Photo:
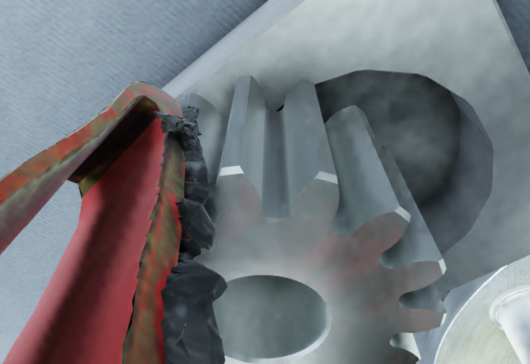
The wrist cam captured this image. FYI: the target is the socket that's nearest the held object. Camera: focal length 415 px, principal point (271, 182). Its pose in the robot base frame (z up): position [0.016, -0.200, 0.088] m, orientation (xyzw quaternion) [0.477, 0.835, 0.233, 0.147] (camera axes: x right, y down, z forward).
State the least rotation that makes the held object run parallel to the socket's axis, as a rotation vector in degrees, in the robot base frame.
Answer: [2, 0, 0]
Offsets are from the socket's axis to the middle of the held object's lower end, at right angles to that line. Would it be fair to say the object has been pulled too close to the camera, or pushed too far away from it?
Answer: pulled
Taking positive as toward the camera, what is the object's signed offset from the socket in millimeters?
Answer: +5.0 mm
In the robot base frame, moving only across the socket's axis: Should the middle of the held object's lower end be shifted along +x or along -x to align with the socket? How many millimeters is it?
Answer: 6.8 mm -x
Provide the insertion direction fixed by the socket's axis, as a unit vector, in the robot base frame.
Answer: [0.00, 0.00, -1.00]
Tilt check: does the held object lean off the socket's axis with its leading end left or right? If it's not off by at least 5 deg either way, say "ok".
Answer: ok
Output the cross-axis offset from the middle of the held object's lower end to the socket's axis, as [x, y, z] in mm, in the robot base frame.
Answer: [-6.8, 16.1, 0.0]
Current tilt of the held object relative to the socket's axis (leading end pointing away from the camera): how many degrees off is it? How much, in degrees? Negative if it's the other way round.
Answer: -1.5
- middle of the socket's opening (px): (363, 193)
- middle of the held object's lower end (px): (266, 196)
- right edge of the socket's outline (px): (494, 177)
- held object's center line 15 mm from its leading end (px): (264, 259)
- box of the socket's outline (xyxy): [240, 69, 493, 282]
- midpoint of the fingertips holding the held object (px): (247, 234)
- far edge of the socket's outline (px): (368, 282)
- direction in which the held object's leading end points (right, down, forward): [0.00, -0.55, 0.84]
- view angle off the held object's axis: 35.2 deg
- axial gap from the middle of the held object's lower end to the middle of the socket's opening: 4.7 mm
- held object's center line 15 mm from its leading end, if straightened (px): (262, 257)
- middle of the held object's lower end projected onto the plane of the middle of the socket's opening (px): (266, 181)
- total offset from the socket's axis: 17.5 mm
